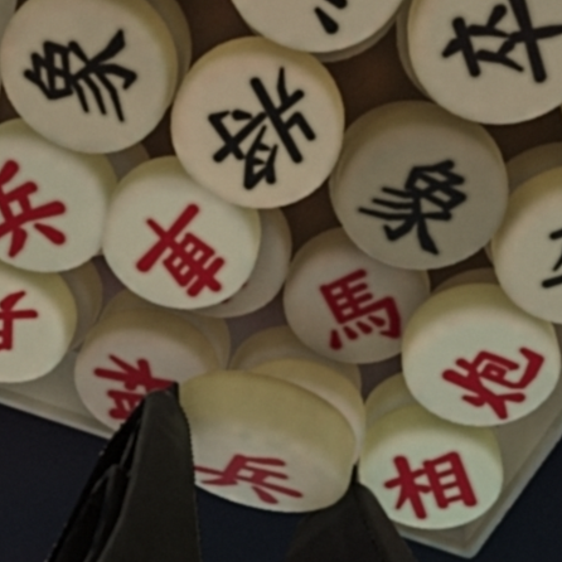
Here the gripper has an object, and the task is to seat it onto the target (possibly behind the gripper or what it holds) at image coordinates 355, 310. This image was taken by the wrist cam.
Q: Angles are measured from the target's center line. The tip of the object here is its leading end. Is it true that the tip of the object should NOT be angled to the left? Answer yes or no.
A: no
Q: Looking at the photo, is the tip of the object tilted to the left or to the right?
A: To the right.
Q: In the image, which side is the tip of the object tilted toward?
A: Right
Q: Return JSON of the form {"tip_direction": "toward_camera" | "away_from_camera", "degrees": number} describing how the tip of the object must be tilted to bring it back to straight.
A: {"tip_direction": "away_from_camera", "degrees": 21}
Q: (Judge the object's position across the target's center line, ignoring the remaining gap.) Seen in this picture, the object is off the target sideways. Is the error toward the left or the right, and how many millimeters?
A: Toward the left, 12.3 mm
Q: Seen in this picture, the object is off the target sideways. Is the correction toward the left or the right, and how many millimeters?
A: Toward the right, 12.3 mm
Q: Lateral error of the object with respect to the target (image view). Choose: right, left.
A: Left
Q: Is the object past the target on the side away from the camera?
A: No
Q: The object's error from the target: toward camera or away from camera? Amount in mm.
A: Toward camera, 8.2 mm.
